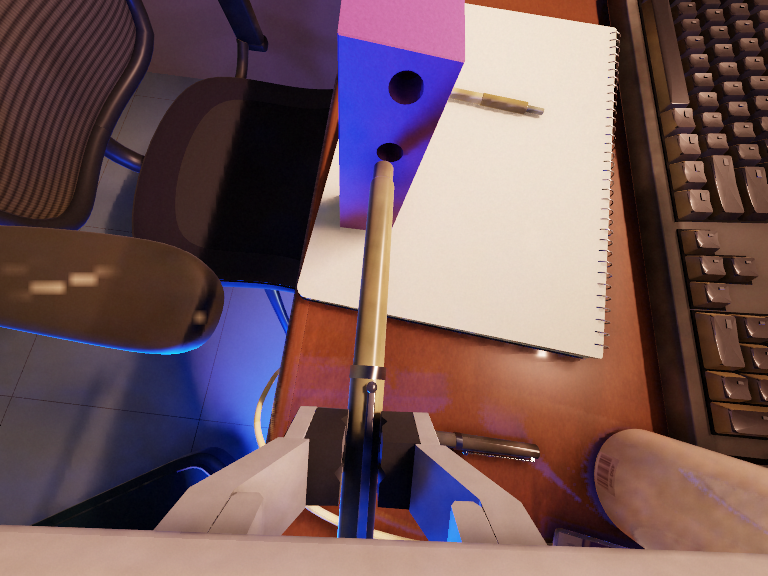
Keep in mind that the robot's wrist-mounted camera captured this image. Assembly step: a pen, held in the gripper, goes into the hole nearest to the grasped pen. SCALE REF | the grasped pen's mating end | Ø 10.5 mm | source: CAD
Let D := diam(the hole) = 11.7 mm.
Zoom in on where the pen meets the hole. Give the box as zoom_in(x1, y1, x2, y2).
zoom_in(320, 120, 440, 240)
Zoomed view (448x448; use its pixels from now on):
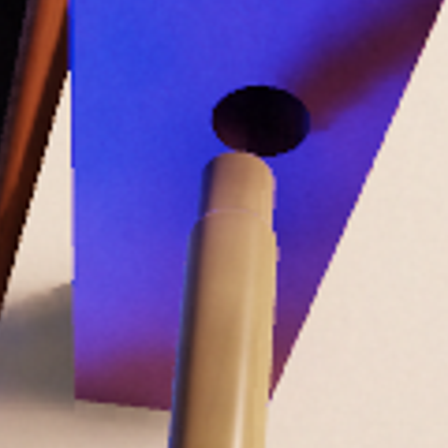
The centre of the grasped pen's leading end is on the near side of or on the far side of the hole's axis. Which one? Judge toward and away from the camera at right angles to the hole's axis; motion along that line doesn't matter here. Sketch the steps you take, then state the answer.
Leading end at (237,177), hole at (260,123)
Gap along the axis ≈ 4.5 mm
Pushed straight in, it lands at (239,145)
Its miss has a component of 23.5 px to the far side
Scale that way ≈ 5.9 px/mm
Offset = 23.5 / 5.9 = 4.0 mm
Final answer: far side
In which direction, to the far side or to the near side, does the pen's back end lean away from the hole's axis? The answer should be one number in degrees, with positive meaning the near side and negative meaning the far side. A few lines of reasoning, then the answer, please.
Leading end at (237,177)
30 mm back along its center line: (221,391)
If it were straight, that would be at (221,408)
The difference has a component of 14.4 px to the near side
At about 3.94 px/mm, that's 14.4 / 3.94 = 3.7 mm
Its back end leans asin(3.7 / 30) = 7° that way, so its leading end points to the far side
Final answer: +7
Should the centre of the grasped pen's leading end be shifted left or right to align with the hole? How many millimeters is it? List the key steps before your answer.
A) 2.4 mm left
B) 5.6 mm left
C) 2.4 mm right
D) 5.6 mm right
Leading end at (237,177), hole at (260,123)
Gap along the axis ≈ 4.5 mm
Pushed straight in, it lands at (239,145)
Its miss has a component of 19.8 px left
Scale that way ≈ 8.37 px/mm
Offset = 19.8 / 8.37 = 2.4 mm
Final answer: C
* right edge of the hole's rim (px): (310,126)
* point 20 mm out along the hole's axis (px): (251,275)
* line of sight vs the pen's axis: 46 degrees
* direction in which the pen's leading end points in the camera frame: [0.06, -0.94, 0.34]
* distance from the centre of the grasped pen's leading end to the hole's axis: 4.6 mm
